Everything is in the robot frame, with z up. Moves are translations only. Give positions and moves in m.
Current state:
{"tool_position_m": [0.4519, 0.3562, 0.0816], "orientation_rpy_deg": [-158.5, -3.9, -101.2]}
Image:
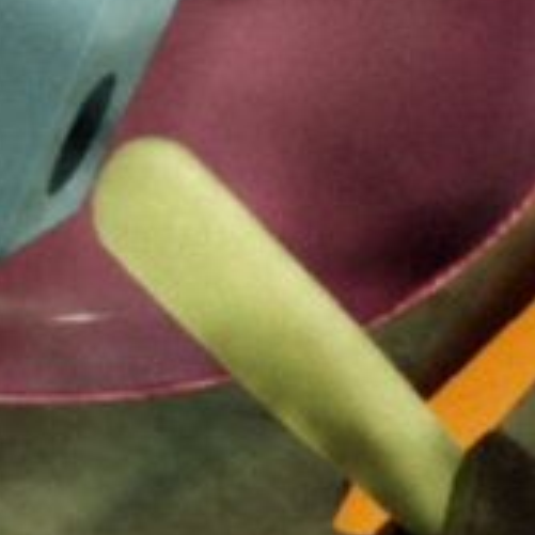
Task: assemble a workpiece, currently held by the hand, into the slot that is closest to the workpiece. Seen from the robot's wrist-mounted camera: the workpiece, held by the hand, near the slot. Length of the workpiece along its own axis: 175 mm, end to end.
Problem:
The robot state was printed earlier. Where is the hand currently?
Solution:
[0.4519, 0.3562, 0.0816]
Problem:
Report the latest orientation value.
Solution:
[-158.5, -3.9, -101.2]
